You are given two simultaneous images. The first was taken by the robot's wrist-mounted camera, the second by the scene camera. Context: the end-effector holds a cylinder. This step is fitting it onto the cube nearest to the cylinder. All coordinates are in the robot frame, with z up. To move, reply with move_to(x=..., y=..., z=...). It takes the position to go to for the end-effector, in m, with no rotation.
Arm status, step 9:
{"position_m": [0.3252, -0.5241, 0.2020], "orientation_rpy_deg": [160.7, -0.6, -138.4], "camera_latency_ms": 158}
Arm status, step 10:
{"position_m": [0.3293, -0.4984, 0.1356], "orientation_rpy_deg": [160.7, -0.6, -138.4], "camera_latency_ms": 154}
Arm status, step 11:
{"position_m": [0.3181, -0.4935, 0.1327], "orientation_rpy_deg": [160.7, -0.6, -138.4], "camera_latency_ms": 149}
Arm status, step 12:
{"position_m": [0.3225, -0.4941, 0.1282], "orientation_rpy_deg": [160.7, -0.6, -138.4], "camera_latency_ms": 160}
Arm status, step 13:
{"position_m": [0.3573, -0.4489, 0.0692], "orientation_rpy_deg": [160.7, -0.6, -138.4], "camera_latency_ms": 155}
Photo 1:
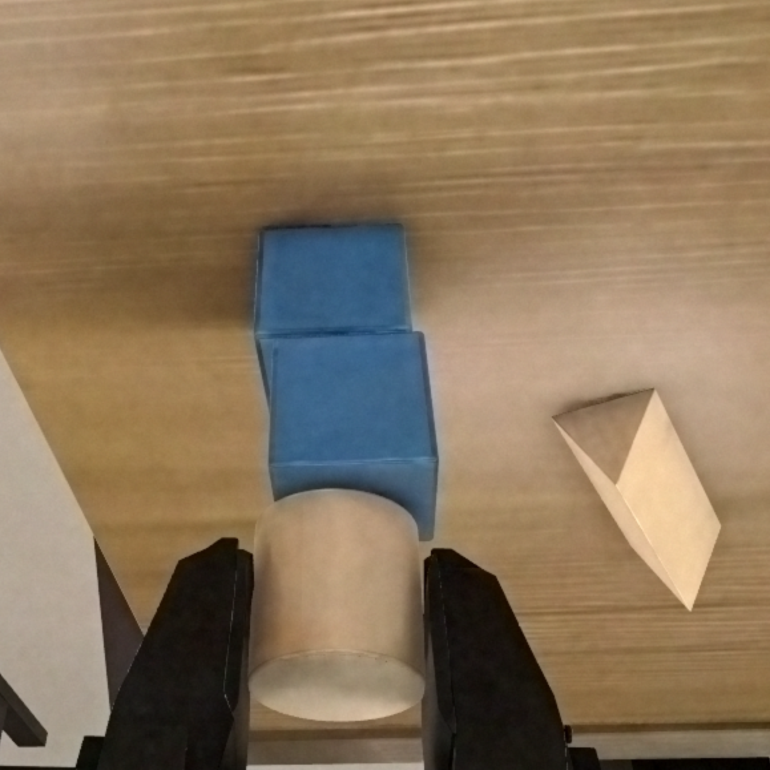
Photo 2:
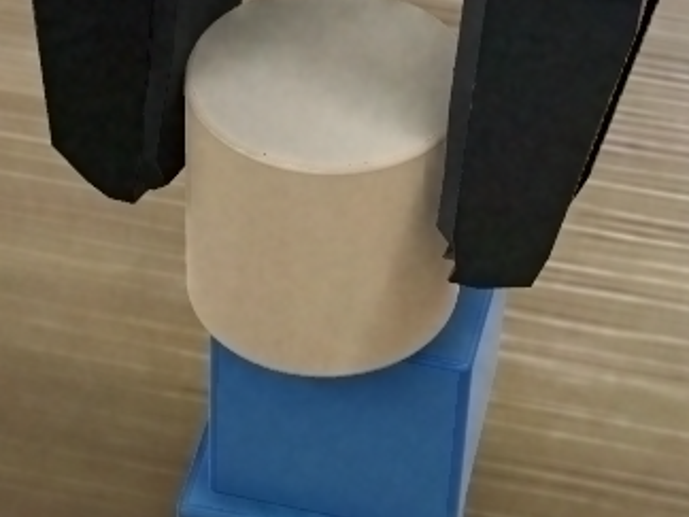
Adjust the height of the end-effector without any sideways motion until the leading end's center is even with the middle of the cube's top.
move_to(x=0.3573, y=-0.4489, z=0.0680)
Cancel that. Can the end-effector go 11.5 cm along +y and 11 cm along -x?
move_to(x=0.2473, y=-0.3339, z=0.0692)
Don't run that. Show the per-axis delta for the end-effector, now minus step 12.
[0.0348, 0.0452, -0.0590]
